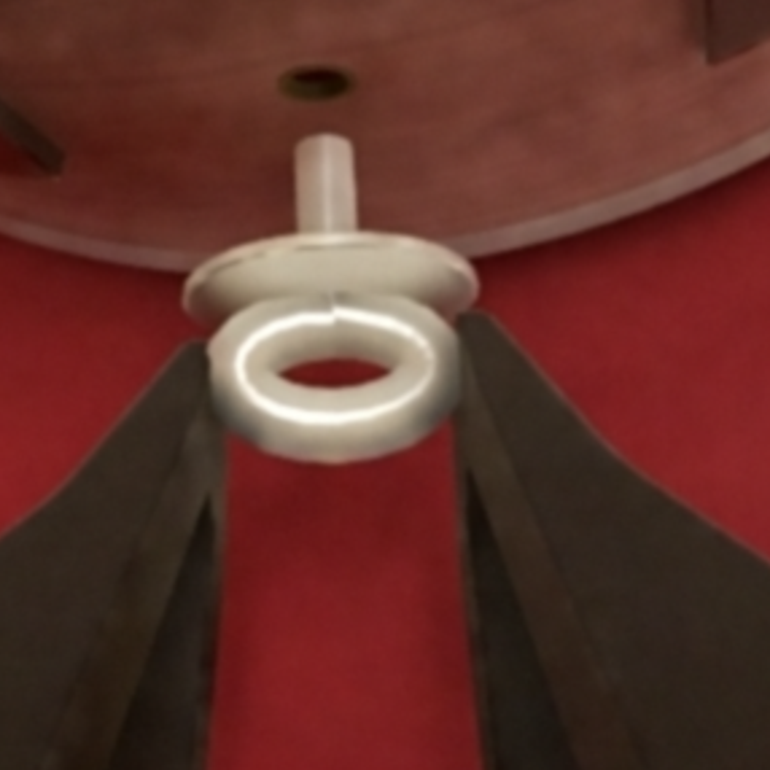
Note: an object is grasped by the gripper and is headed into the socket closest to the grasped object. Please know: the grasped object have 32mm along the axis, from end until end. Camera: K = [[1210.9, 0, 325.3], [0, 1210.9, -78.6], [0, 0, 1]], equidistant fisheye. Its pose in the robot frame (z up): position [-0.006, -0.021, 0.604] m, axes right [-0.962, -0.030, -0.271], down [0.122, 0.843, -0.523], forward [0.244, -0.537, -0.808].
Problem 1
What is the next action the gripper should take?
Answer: Tilt the object's tail end 6° to the far side, pivoting on its leading end. Move the object 0.0029 m to the near side. Then guide it straight in.
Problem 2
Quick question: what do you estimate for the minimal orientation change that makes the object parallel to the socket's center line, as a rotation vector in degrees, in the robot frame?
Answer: [-6, 0, -1]
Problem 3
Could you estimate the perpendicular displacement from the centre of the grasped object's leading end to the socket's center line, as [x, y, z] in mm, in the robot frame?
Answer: [-0.5, 0.0, 2.8]
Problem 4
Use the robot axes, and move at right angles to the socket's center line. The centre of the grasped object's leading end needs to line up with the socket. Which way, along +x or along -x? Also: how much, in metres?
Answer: -x, 0.0005 m
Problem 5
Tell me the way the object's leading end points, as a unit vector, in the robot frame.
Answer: [0.10, -0.99, -0.09]
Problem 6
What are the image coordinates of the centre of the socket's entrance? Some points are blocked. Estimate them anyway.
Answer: (317, 85)
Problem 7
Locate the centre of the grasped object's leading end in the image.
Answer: (323, 148)
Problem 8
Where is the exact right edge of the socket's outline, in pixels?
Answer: (349, 83)
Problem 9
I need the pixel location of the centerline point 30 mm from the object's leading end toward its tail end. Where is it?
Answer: (337, 443)
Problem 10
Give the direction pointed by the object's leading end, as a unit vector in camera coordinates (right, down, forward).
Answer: [-0.04, -0.77, 0.63]
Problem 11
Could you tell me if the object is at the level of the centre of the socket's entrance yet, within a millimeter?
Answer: No
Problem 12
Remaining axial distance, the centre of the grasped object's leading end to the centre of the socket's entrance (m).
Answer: 0.0056 m
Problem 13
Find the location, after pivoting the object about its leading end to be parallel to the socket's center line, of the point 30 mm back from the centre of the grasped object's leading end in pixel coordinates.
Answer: (342, 449)
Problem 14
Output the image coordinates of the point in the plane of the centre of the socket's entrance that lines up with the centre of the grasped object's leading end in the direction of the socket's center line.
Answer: (320, 98)
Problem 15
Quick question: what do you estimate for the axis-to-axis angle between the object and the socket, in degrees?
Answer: 6°
